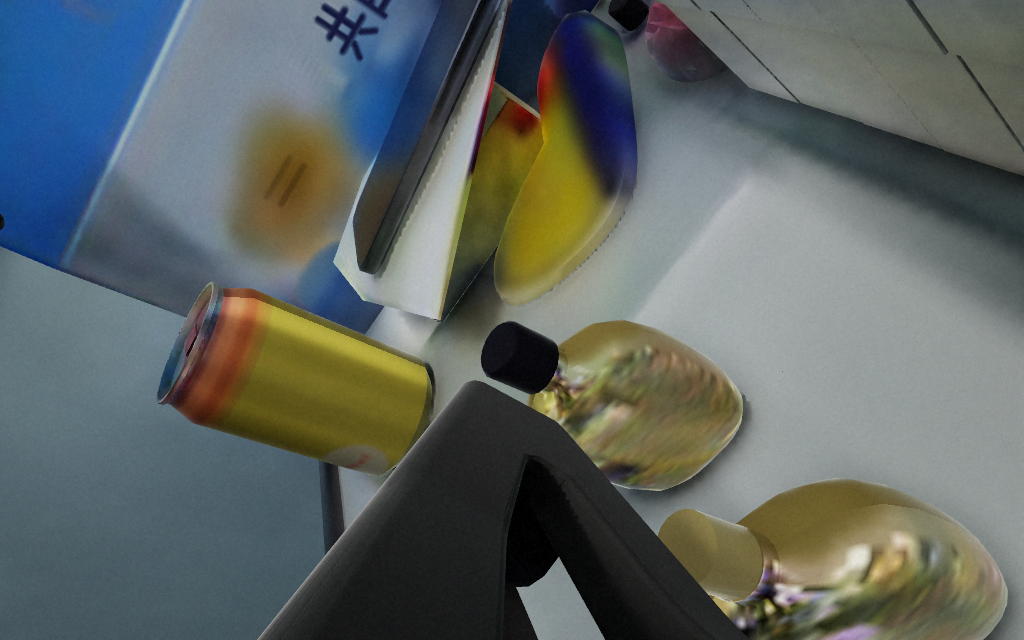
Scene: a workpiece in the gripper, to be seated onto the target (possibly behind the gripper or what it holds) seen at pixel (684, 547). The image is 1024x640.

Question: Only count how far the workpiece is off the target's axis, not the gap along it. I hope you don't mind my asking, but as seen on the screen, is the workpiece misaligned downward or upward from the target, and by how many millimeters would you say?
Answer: Downward, 3 mm
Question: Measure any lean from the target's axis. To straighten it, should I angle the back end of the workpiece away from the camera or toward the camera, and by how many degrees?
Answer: Toward the camera, 8 degrees
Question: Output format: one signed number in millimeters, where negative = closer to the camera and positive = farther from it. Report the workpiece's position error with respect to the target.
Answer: -2
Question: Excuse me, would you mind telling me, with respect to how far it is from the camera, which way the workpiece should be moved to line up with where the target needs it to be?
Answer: Farther from the camera
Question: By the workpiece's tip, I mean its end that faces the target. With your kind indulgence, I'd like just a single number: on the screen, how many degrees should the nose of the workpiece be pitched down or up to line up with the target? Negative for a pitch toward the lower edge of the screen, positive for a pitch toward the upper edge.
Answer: +6°
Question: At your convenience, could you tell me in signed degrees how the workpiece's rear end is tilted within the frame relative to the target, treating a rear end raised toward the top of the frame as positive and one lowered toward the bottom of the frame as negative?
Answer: +6°
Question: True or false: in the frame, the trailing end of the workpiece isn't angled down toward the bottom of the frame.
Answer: True
